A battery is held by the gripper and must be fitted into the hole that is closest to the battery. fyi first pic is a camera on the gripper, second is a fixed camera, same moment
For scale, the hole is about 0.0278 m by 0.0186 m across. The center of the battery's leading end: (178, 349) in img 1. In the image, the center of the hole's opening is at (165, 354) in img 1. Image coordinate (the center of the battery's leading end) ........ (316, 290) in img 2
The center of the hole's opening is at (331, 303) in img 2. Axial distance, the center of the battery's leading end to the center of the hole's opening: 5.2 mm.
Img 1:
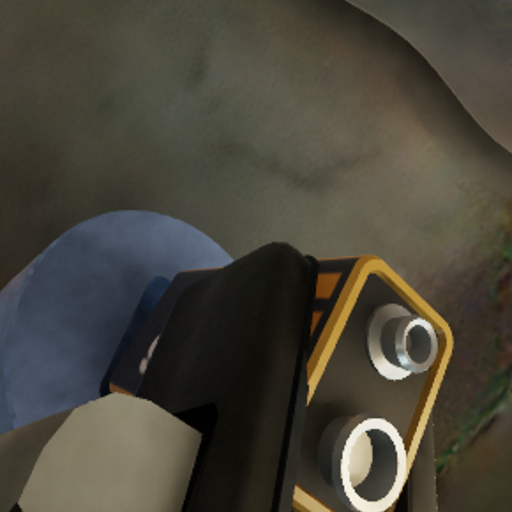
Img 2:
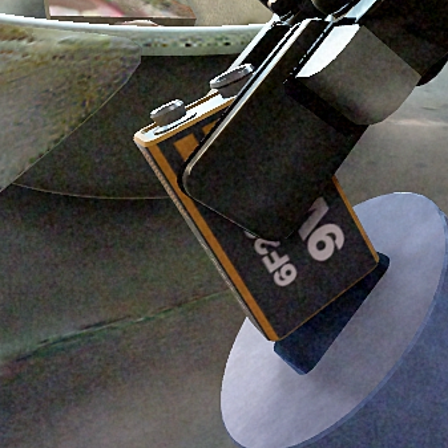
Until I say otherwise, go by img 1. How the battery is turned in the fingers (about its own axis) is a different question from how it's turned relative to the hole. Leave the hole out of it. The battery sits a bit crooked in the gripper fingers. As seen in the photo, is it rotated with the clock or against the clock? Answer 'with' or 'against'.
against
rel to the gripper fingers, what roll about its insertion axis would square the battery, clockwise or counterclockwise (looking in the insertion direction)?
clockwise
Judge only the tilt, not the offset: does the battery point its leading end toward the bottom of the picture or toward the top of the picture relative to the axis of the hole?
up
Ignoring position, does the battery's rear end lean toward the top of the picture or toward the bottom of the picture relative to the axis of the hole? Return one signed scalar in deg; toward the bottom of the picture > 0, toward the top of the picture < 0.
13
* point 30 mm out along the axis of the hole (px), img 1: (275, 320)
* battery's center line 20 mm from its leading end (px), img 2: (270, 212)
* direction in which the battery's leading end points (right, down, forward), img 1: [-0.44, 0.14, 0.89]
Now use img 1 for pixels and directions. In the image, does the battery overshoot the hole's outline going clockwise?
Yes.
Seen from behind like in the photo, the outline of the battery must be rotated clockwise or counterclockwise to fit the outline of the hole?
counterclockwise
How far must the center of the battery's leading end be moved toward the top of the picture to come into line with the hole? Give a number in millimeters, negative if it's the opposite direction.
0
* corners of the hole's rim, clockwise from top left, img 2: (353, 240), (394, 259), (304, 380), (269, 347)
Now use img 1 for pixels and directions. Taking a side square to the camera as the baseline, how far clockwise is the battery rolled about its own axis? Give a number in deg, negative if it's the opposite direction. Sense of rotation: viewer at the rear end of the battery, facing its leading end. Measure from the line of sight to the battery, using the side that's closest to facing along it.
21
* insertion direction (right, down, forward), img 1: [-0.55, 0.38, 0.75]
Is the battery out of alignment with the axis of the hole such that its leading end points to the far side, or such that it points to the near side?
far side
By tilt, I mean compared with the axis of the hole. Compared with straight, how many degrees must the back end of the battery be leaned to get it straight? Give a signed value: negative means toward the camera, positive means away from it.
+11°
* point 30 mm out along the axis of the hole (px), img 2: (227, 219)
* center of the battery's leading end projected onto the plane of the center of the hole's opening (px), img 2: (333, 303)
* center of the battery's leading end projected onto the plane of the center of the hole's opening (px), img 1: (162, 353)
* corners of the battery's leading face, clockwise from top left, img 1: (181, 263), (244, 315), (174, 439), (100, 388)
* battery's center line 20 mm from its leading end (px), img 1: (238, 363)
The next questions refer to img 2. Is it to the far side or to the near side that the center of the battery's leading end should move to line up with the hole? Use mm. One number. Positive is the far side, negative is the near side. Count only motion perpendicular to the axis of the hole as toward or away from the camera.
0
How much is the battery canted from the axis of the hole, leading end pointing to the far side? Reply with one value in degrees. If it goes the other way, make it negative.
-2
